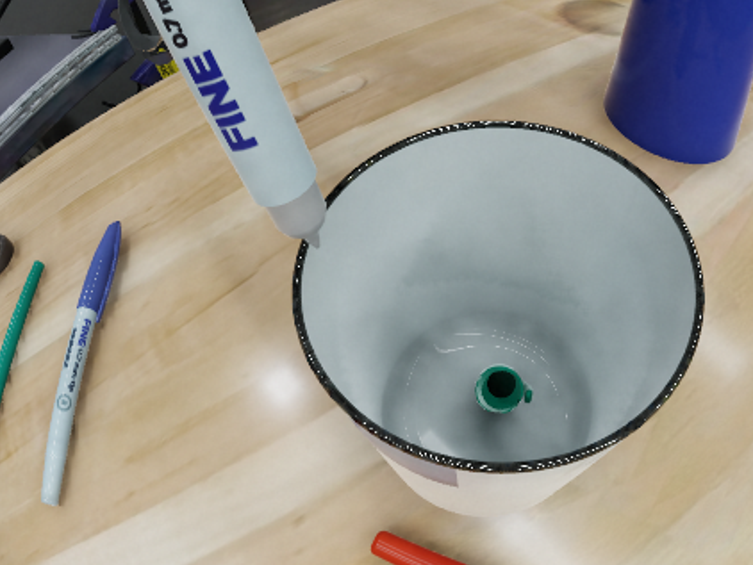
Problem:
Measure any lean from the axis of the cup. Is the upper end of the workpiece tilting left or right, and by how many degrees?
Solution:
Left, 6 degrees

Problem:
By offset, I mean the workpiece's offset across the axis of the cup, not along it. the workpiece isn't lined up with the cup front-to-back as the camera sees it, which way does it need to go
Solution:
forward, toward the camera

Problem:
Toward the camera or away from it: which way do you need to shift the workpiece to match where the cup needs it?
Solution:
Toward

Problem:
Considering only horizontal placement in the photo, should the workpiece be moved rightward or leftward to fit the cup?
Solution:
It should be moved rightward.

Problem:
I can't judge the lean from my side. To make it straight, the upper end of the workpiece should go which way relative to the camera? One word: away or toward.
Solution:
toward

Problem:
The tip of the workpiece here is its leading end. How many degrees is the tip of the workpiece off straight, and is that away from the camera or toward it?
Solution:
6°, toward the camera
